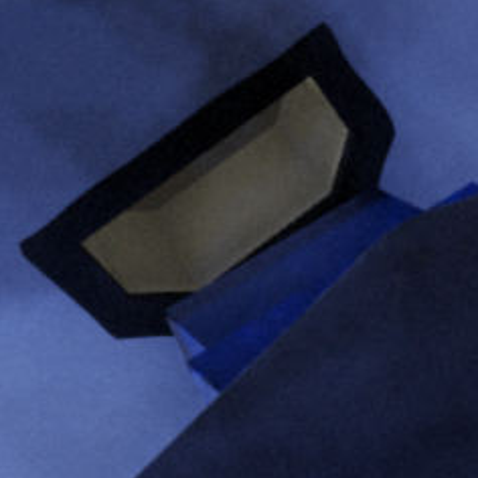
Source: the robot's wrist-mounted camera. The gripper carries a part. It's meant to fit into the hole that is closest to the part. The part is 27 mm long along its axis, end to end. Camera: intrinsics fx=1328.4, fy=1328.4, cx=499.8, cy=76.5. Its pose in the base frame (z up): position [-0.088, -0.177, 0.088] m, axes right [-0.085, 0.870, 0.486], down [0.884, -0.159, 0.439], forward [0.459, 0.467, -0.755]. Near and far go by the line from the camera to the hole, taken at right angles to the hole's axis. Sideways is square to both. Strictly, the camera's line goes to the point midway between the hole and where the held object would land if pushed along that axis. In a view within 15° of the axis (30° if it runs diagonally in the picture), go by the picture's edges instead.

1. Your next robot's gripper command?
Swing the part's tail end 12.2 degrees left and 10.9 degrees to the far side, pivoting on its leading end. Move the part 6.3 mm to the near side. Then push it straight in.
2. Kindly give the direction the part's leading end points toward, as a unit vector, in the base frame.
[0.26, -0.11, -0.96]
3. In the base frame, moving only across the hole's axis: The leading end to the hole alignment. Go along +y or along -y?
-y
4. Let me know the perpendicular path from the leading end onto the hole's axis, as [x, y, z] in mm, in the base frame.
[-5.5, -3.0, 0.0]
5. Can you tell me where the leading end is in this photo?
[292, 293]
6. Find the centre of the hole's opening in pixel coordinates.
[230, 204]
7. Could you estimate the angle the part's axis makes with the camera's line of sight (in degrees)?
33.4 degrees
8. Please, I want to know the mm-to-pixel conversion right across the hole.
15.1
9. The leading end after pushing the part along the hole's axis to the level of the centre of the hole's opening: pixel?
[271, 261]
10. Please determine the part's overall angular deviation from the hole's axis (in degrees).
16.3 degrees
